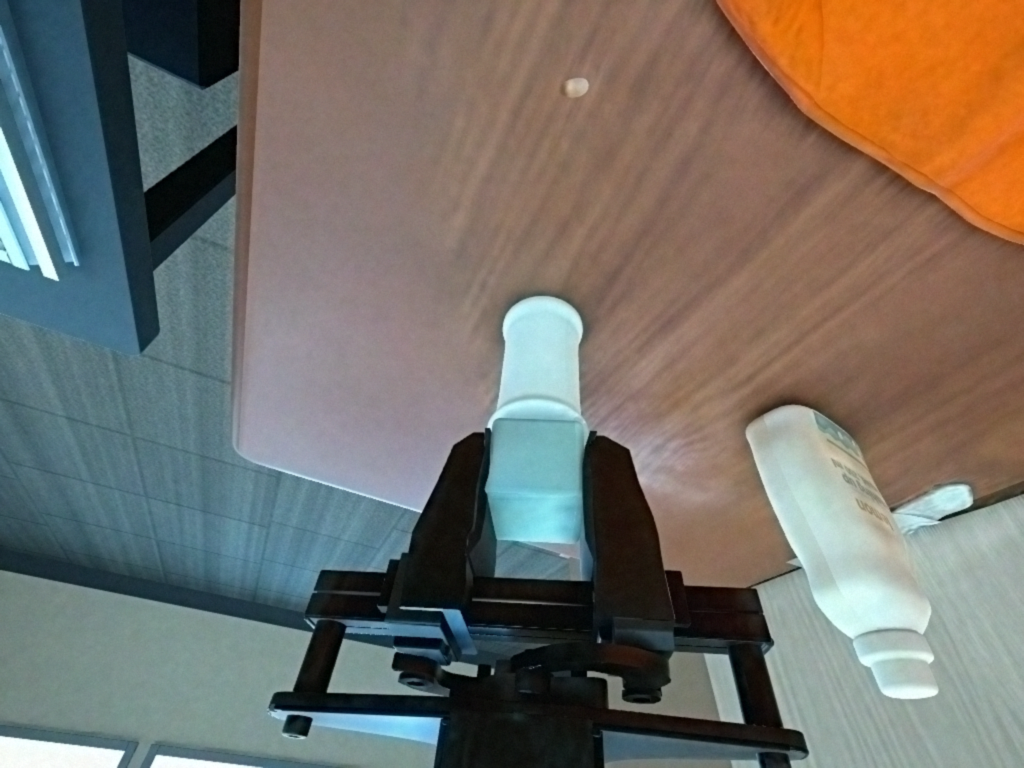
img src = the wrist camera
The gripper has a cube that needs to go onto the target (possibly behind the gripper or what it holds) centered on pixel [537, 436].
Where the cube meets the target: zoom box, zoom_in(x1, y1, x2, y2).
zoom_in(440, 370, 640, 570)
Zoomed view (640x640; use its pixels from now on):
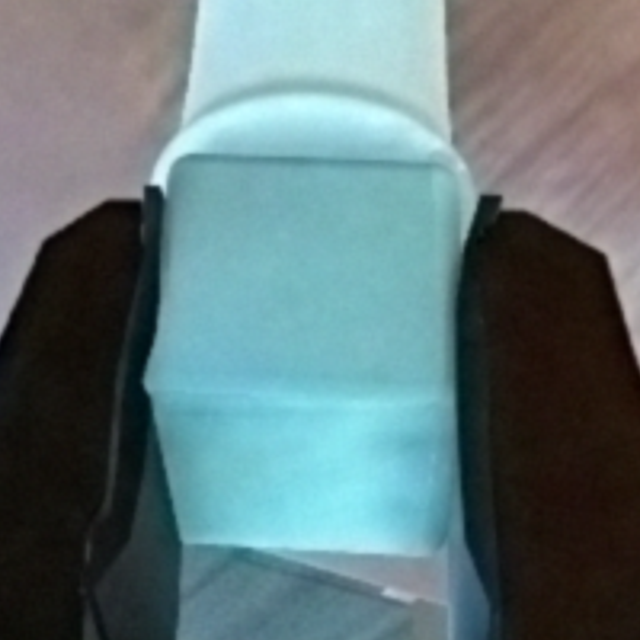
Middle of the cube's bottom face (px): [312, 235]
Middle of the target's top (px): [311, 212]
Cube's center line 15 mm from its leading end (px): [305, 378]
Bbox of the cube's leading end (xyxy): [169, 142, 459, 318]
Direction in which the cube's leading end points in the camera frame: [0.07, -0.72, 0.69]
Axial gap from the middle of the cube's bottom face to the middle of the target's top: 1 mm
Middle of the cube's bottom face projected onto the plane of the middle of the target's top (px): [312, 225]
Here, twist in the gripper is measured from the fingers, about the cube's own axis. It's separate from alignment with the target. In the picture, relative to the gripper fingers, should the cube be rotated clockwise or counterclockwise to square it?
It should be rotated counterclockwise.
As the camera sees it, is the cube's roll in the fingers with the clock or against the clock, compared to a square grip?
with the clock
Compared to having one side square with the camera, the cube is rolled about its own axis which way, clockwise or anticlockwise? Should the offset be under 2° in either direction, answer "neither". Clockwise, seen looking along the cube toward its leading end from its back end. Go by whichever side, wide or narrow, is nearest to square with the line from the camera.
neither
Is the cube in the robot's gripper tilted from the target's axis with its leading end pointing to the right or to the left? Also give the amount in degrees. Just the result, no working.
0°
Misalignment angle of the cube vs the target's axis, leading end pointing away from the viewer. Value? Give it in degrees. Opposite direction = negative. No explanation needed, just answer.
1
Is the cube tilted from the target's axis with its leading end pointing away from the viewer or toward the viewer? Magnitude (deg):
1° away
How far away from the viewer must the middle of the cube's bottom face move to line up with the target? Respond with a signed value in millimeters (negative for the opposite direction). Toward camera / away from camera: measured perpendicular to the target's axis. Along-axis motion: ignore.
-2
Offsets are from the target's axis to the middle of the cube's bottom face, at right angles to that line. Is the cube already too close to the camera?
No
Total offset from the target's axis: 2 mm
